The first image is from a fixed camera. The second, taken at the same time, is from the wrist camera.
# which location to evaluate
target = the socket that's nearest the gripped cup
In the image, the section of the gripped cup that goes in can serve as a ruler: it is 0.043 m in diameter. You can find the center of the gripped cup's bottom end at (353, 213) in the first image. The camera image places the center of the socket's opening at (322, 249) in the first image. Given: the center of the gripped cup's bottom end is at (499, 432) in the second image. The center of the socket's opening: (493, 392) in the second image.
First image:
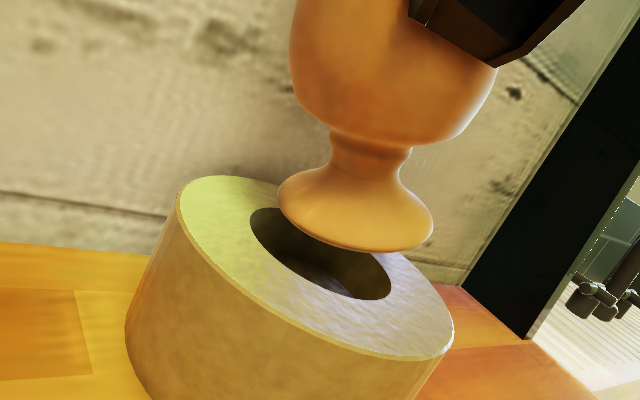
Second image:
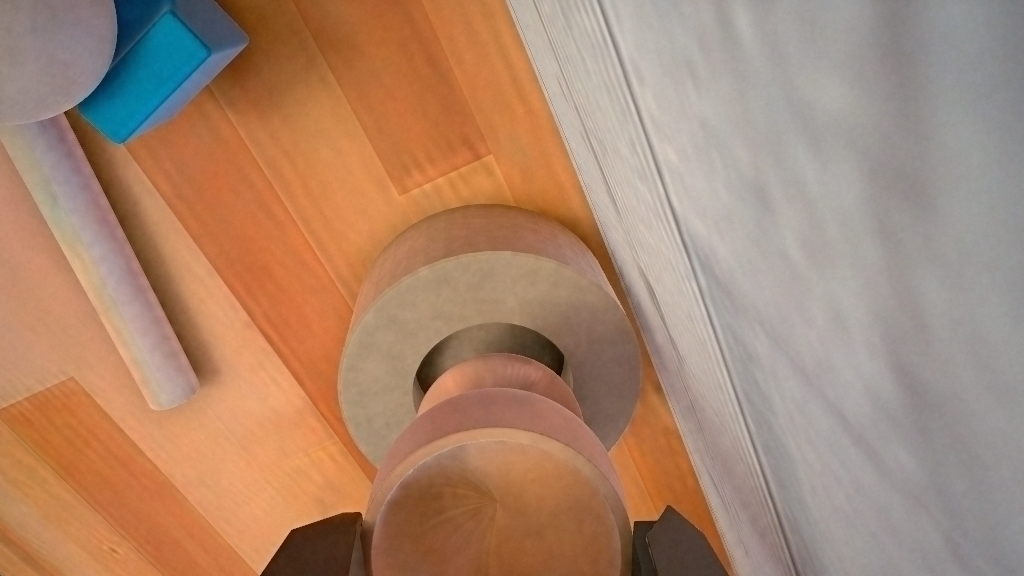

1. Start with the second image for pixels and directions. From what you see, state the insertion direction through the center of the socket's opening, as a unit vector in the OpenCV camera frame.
[-0.09, -0.44, 0.89]
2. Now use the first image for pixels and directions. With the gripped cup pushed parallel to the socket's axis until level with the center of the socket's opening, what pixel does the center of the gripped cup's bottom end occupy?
(331, 252)
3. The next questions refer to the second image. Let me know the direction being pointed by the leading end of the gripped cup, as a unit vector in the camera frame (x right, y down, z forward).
[-0.01, -0.15, 0.99]
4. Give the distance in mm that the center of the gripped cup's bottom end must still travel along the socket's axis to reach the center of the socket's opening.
13.1 mm
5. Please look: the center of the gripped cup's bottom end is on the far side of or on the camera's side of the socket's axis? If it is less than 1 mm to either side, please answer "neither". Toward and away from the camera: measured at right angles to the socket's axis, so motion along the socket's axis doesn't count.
far side
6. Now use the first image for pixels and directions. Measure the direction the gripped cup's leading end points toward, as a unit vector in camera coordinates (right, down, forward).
[-0.18, 0.88, 0.43]
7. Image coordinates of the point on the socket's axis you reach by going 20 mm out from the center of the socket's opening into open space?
(355, 188)
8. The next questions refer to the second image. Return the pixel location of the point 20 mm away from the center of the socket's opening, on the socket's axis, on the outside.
(498, 440)
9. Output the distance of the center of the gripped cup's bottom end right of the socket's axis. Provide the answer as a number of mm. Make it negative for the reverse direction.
0.4
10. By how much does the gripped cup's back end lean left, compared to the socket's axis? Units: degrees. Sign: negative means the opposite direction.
3
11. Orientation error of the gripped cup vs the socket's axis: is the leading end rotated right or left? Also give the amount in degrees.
right, 3°
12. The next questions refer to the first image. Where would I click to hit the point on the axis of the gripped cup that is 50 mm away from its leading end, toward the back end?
(398, 22)
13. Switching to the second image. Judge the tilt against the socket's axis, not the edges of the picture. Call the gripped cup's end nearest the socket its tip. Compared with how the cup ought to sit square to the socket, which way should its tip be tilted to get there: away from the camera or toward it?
Toward it
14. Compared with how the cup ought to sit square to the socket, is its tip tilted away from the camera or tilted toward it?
Away from the camera
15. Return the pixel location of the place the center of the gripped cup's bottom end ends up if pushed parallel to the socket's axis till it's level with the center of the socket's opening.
(496, 402)
